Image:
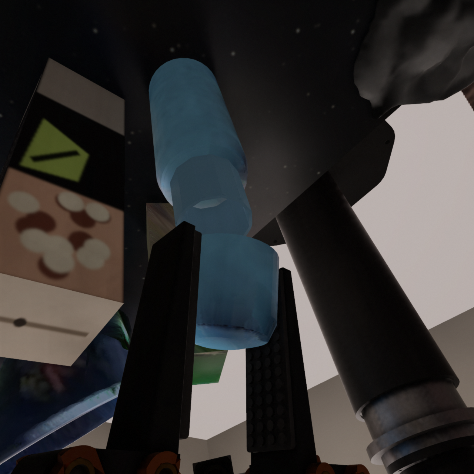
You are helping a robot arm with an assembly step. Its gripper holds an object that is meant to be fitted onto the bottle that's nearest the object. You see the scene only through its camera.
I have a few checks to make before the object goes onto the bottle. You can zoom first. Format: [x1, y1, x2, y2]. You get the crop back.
[120, 140, 350, 370]
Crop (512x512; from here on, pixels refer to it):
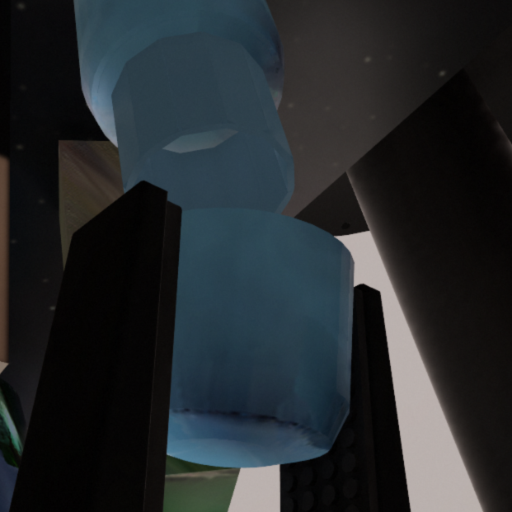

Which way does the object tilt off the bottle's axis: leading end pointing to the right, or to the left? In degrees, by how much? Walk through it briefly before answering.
Leading end at (241, 263)
30 mm back along its center line: (224, 438)
If it were straight, that would be at (278, 413)
The difference has a component of 59.0 px to the left
At about 6.64 px/mm, that's 59.0 / 6.64 = 8.9 mm
Its back end leans asin(8.9 / 30) = 17° that way, so its leading end points to the right
So: right, 17 deg

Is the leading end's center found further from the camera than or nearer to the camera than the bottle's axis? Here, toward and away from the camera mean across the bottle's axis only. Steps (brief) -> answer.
Leading end at (241, 263), bottle at (211, 191)
Gap along the axis ≈ 20.2 mm
Pushed straight on, it lands at (221, 183)
Its miss has a component of 5.1 px nearer to the camera
Scale that way ≈ 3.82 px/mm
Offset = 5.1 / 3.82 = 1.3 mm
So: nearer

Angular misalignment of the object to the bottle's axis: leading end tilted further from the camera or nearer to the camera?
nearer

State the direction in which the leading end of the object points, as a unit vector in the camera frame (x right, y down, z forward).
[0.07, -0.87, 0.48]

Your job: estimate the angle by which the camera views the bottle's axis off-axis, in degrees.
44 deg

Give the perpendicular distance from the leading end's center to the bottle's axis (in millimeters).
2.5 mm
